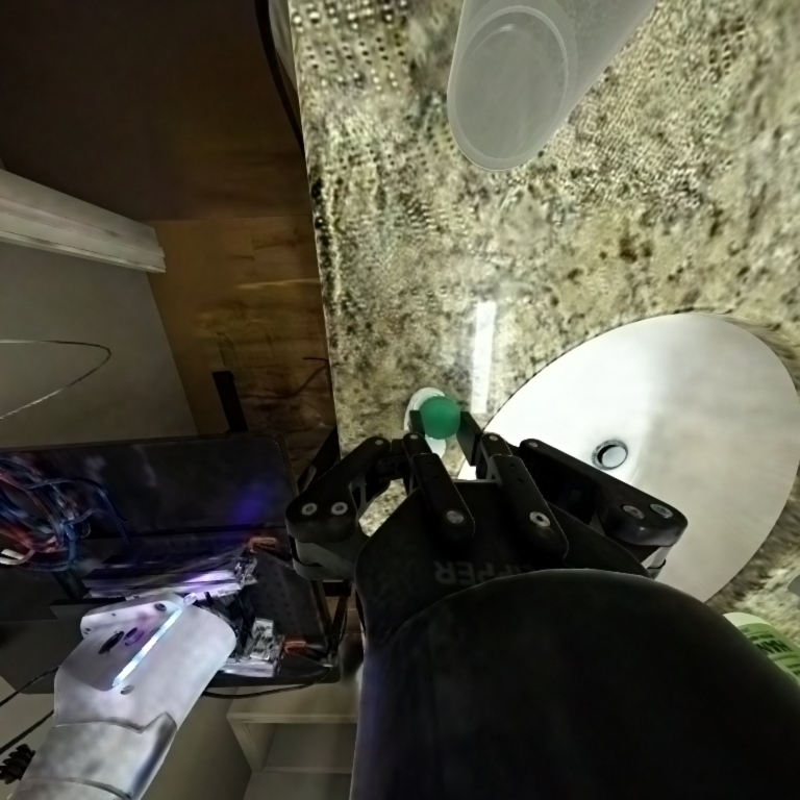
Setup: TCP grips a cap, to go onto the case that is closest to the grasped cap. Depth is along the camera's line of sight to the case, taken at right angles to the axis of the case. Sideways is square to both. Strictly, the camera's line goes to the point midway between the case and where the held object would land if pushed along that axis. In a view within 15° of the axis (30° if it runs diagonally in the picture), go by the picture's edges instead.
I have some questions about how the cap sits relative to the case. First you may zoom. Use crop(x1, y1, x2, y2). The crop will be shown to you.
crop(380, 360, 490, 470)
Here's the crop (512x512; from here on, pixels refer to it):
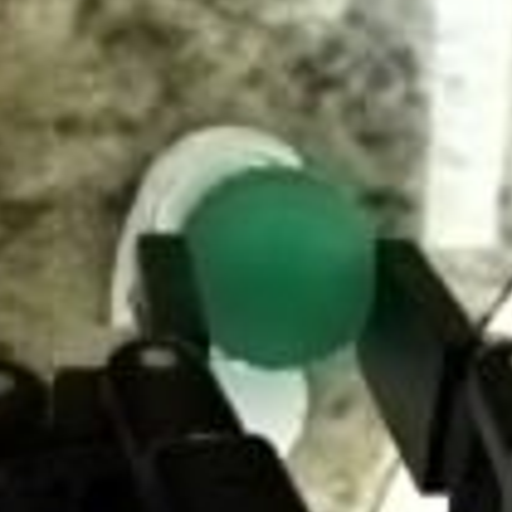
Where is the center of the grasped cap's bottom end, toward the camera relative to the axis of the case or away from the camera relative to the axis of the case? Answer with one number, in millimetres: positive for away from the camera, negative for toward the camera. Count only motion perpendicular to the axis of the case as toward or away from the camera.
+5.2
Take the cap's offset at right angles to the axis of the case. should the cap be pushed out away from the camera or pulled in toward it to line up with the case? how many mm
pulled in toward the camera, 5.2 mm
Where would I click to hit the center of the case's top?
(231, 229)
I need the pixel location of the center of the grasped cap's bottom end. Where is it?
(272, 262)
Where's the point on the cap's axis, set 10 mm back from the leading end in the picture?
(280, 281)
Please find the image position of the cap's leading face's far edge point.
(303, 353)
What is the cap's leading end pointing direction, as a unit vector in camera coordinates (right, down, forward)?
[0.04, -0.21, 0.98]
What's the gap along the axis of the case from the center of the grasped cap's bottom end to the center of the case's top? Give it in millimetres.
5.8 mm
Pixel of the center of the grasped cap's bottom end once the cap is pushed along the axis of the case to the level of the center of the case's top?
(266, 249)
